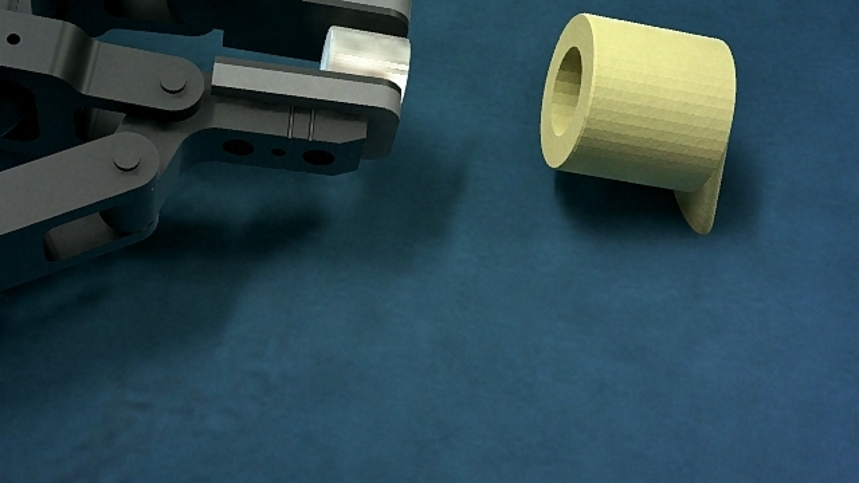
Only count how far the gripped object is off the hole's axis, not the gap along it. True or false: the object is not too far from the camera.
False

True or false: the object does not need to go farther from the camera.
True

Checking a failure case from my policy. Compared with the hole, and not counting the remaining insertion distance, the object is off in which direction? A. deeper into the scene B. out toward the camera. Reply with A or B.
A

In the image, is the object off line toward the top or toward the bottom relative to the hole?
Toward the bottom

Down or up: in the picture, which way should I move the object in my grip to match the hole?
up

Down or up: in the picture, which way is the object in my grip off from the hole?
down

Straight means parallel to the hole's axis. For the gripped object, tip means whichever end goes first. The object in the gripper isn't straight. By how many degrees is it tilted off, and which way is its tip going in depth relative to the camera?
3°, tip toward the camera

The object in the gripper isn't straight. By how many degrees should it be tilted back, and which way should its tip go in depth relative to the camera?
3°, tip away from the camera

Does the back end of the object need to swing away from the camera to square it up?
No
